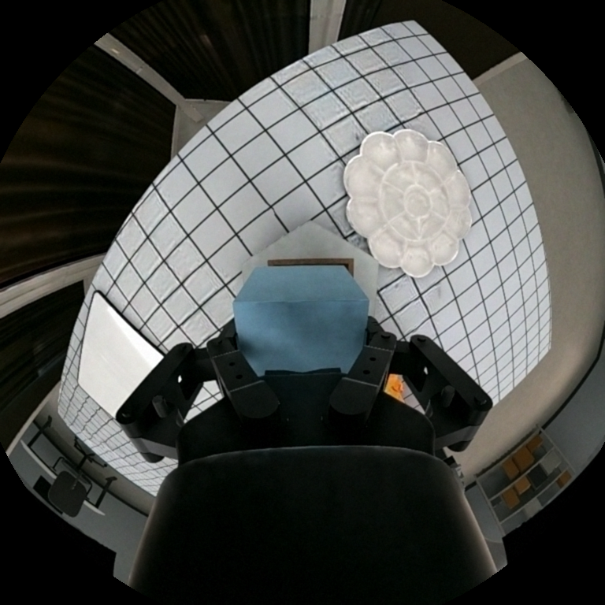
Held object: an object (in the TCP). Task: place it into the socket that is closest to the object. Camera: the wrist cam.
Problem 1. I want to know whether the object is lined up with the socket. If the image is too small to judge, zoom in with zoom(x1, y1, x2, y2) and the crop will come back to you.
zoom(230, 210, 390, 370)
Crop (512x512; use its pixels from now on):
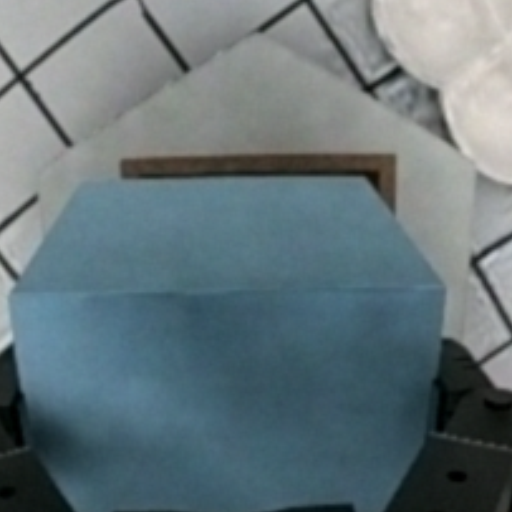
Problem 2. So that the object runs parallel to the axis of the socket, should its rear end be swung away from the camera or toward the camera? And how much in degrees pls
4 degrees toward
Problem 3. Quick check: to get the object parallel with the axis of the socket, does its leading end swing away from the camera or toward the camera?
away
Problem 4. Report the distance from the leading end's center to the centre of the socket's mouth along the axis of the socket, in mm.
36.7
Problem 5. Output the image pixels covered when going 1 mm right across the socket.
3.2
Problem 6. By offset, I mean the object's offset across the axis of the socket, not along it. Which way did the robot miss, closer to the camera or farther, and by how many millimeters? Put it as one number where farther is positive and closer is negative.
-8.1 mm
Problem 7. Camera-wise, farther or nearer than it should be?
Nearer
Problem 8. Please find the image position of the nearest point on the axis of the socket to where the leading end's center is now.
(267, 331)
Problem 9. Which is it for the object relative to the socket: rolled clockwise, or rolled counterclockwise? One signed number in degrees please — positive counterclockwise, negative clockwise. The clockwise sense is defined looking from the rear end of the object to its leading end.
-1
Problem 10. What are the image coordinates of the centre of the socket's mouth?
(260, 287)
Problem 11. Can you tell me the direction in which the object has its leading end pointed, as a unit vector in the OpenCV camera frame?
[-0.03, -0.40, 0.91]
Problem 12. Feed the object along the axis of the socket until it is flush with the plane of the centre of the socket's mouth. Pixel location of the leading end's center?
(224, 265)
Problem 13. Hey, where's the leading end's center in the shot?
(225, 307)
